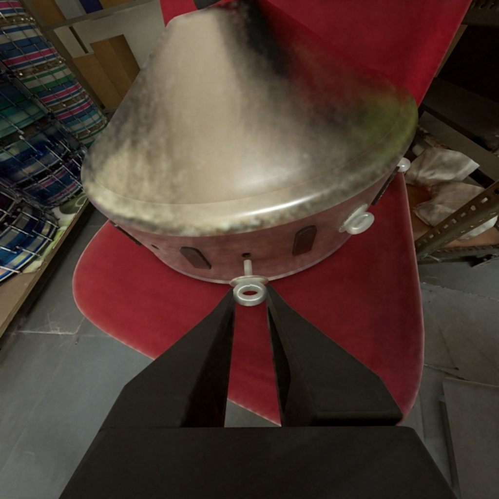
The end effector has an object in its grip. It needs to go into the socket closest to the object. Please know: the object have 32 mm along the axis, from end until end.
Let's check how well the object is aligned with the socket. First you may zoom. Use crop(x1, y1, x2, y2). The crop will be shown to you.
crop(180, 230, 280, 330)
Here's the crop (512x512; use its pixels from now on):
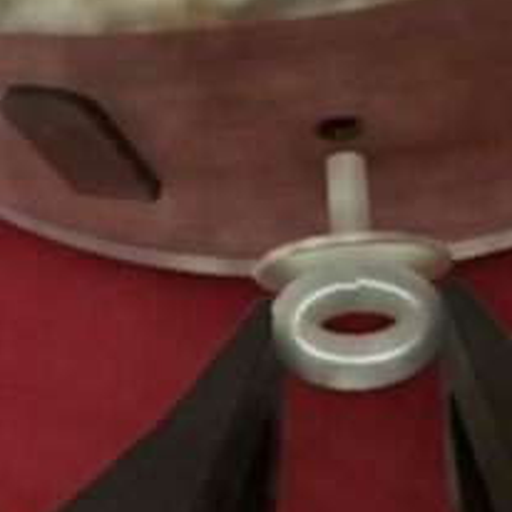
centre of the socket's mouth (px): (339, 129)
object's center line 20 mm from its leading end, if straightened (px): (354, 294)
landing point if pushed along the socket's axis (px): (343, 130)
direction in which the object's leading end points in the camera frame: [-0.08, -0.89, 0.45]
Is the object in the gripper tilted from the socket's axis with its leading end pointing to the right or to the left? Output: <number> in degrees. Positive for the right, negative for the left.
-1
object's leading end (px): (345, 160)
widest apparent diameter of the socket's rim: 42 px
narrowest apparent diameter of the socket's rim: 21 px
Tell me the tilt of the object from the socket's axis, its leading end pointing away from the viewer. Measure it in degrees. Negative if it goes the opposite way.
-5
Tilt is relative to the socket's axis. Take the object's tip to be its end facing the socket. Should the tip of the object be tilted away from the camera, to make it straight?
Yes
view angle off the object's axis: 67°
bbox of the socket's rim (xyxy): [319, 119, 360, 140]
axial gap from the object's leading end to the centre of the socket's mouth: 0.50 cm
